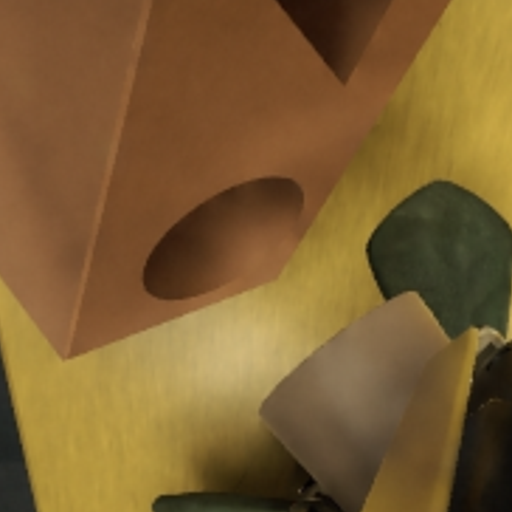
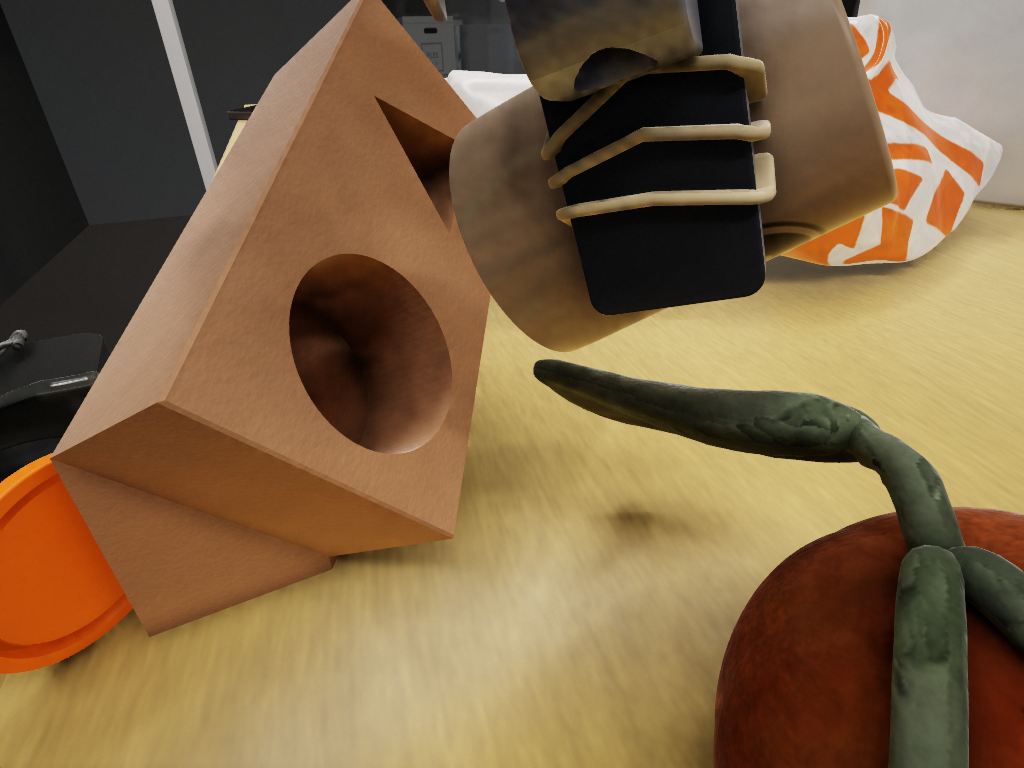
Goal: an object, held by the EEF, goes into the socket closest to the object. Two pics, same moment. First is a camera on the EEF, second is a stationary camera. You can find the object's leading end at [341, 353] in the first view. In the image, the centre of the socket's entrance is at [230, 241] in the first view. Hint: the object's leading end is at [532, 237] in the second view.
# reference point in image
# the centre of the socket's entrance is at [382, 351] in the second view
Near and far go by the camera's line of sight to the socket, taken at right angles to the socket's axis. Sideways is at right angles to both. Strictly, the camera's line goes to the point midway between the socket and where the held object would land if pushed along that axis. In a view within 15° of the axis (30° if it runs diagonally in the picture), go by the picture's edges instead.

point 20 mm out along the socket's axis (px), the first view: [278, 300]
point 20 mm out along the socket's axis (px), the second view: [448, 323]
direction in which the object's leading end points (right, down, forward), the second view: [-0.78, 0.27, 0.56]
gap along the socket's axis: 42 mm
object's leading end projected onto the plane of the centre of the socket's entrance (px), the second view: [381, 311]
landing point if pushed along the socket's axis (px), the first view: [232, 219]
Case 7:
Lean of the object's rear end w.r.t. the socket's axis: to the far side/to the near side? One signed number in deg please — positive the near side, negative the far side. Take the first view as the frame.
1
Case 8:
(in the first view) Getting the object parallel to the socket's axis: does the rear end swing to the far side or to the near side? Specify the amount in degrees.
1° to the far side
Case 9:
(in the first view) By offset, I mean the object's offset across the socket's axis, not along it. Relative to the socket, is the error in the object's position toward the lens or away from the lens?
Toward the lens
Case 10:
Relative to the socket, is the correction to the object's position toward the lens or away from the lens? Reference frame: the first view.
Away from the lens
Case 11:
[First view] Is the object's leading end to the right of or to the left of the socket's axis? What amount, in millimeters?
4 mm right
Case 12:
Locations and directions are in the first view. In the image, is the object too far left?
No
